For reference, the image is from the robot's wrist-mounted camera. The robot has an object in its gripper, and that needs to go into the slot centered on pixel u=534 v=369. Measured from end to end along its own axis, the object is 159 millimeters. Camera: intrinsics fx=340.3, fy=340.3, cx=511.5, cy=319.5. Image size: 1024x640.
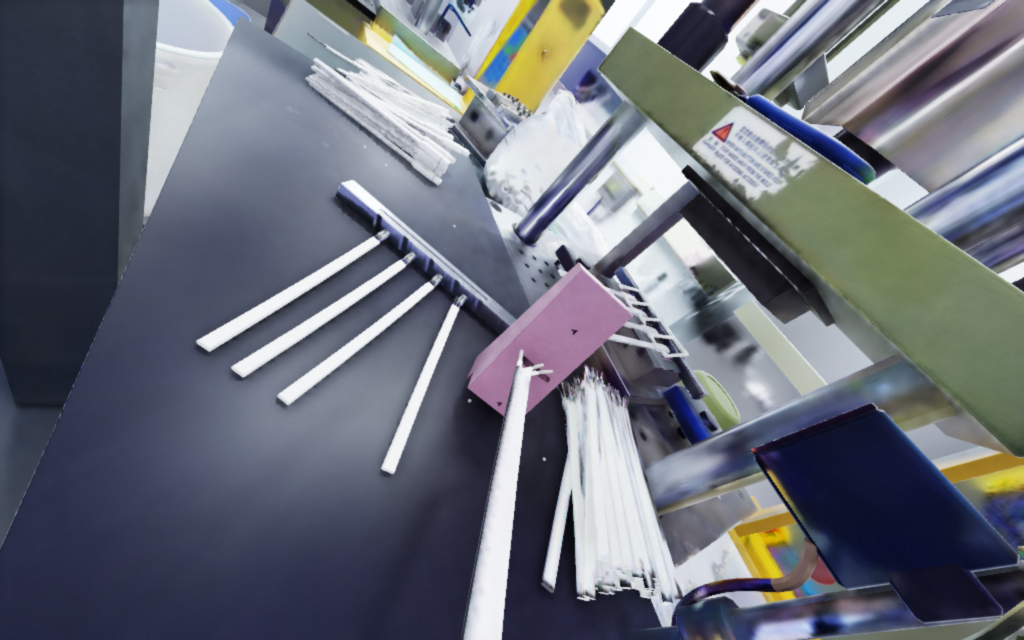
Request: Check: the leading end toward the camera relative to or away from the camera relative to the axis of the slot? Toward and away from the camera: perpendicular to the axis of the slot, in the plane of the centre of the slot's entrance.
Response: toward

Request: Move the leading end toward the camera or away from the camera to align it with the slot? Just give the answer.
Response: away

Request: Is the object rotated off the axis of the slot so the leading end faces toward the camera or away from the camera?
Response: toward

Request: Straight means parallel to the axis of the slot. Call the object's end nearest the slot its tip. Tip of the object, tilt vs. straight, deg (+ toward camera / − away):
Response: 2°

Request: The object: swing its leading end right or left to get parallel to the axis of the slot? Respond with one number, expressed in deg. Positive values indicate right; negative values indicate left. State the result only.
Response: -1
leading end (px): (536, 361)
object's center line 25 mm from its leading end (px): (535, 384)
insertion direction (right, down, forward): [0.08, -0.34, 0.94]
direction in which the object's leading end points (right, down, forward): [0.10, -0.36, 0.93]
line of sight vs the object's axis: 28 deg
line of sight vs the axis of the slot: 28 deg
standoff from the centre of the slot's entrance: 21.3 mm
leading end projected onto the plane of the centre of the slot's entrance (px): (537, 346)
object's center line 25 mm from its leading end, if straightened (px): (536, 383)
